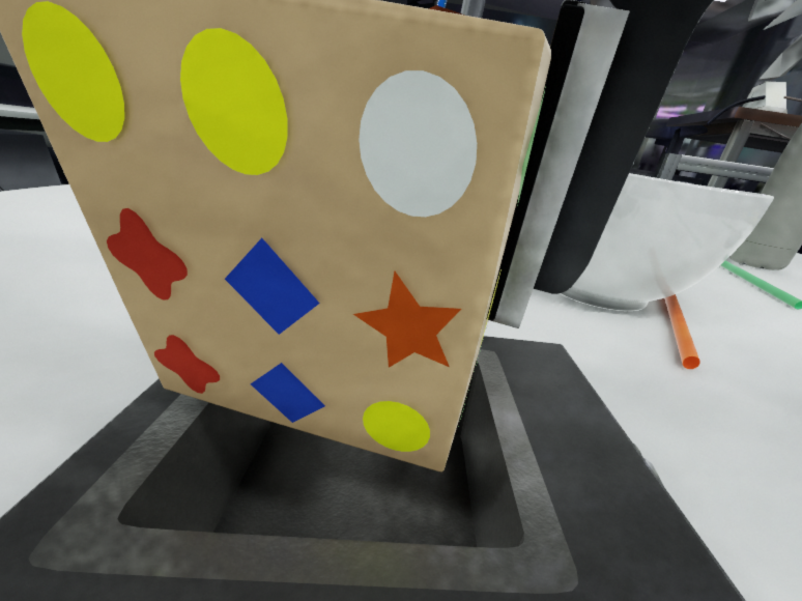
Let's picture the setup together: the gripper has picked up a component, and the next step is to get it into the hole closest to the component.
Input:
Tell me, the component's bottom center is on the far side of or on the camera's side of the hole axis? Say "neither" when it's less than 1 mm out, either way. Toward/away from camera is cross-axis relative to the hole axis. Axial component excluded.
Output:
Far side
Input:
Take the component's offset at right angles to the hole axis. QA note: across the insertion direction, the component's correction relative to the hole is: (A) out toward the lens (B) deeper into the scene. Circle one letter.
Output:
A
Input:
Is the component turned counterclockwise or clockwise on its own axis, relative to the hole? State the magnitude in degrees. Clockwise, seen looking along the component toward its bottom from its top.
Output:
Clockwise, 15°
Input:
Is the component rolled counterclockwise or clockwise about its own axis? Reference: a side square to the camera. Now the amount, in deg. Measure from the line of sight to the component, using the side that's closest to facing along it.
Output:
Clockwise, 23°
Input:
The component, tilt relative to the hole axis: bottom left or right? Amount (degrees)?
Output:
0°
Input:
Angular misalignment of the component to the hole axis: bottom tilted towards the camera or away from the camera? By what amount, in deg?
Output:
Away, 8°
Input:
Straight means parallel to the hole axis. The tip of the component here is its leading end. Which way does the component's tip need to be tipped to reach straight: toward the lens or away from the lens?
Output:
Toward the lens, by 8°.
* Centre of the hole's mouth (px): (357, 413)
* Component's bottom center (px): (356, 351)
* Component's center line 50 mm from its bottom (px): (359, 66)
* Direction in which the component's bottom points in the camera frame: [-0.14, 0.75, 0.65]
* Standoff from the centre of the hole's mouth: 6.8 mm
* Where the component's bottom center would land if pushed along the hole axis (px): (356, 376)
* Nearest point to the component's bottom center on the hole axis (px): (358, 385)
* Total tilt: 8°
